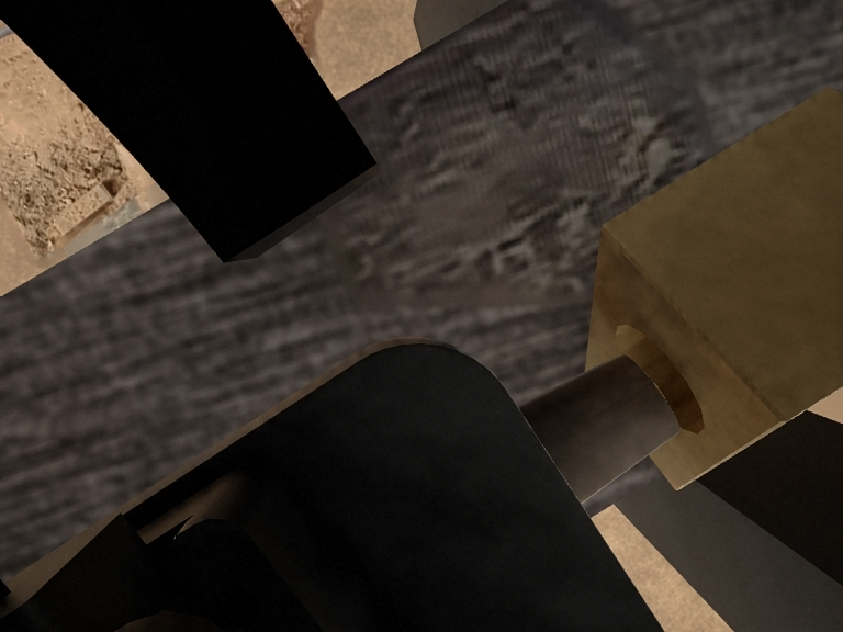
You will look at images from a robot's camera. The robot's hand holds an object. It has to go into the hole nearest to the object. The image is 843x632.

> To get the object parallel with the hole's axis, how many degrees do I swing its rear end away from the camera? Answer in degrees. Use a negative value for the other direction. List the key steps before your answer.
If it were straight, the object would be seen about 73° from end-on
It's seen about 79° from end-on
Its rear end leans 79 - 73 = 6° farther from the camera, so its leading end points closer to the camera
Final answer: -6

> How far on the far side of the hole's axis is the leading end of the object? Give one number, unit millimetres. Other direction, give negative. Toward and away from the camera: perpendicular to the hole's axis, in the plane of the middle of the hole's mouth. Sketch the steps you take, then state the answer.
Leading end at [658, 386], hole at [656, 378]
Gap along the axis ≈ 3.1 mm
Pushed straight in, it lands at [671, 378]
Its miss has a component of 12.1 px closer to the camera
Scale that way ≈ 1.63 px/mm
Offset = 12.1 / 1.63 = 7.4 mm
Final answer: -7.4

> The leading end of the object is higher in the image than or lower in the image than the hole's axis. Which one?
Lower
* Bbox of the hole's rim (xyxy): [615, 325, 704, 433]
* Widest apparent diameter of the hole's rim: 134 px
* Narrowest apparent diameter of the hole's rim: 40 px
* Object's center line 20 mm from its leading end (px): [569, 440]
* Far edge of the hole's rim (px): [641, 388]
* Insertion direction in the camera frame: [0.85, -0.52, 0.02]
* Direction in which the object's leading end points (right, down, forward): [0.83, -0.55, -0.09]
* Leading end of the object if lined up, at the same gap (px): [643, 386]
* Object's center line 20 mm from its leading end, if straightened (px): [570, 441]
